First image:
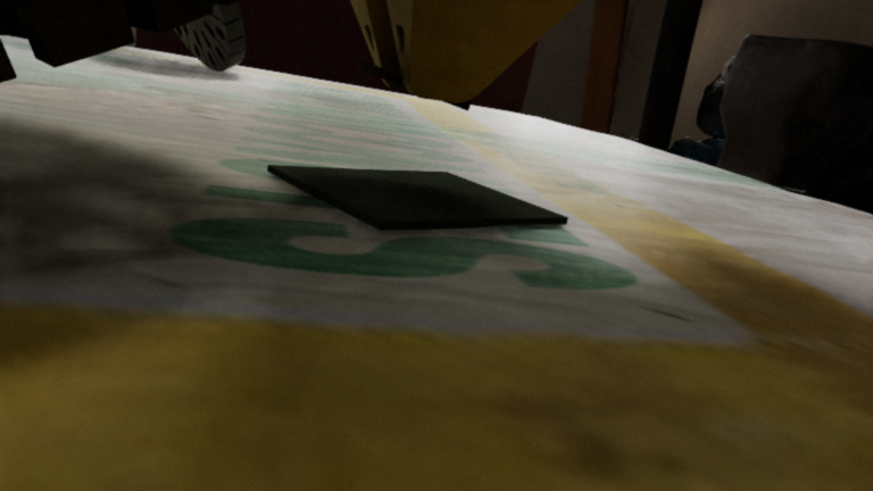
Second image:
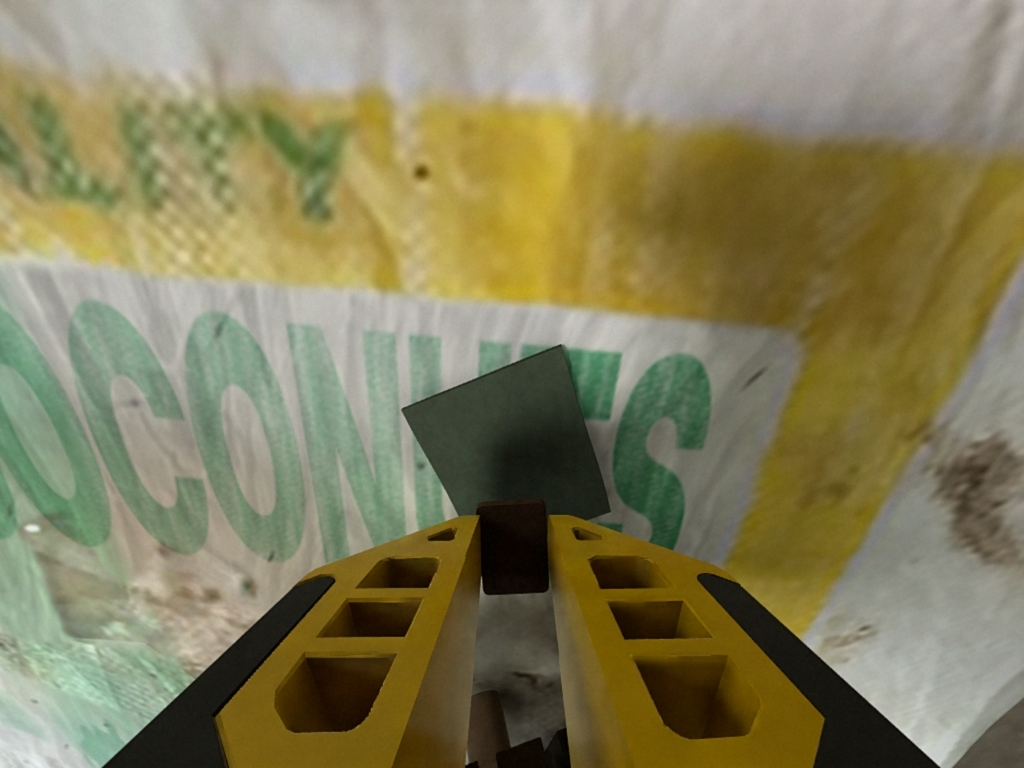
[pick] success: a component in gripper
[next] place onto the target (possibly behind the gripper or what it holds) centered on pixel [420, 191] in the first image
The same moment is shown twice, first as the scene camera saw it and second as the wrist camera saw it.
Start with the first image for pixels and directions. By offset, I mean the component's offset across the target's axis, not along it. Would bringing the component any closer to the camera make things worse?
Yes
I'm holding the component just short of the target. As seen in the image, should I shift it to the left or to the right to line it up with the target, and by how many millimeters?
To the right, 5.6 mm
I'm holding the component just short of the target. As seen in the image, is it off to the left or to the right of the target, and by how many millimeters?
To the left, 5.6 mm
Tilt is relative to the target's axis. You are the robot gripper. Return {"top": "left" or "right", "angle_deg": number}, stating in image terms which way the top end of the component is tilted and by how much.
{"top": "right", "angle_deg": 10}
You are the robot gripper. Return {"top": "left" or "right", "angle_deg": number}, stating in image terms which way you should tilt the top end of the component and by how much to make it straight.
{"top": "left", "angle_deg": 10}
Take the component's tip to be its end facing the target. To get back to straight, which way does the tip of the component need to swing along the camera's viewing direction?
Away from the camera
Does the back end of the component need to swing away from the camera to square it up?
No
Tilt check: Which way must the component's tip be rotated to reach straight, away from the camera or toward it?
The tip must be rotated 2° away from the camera.
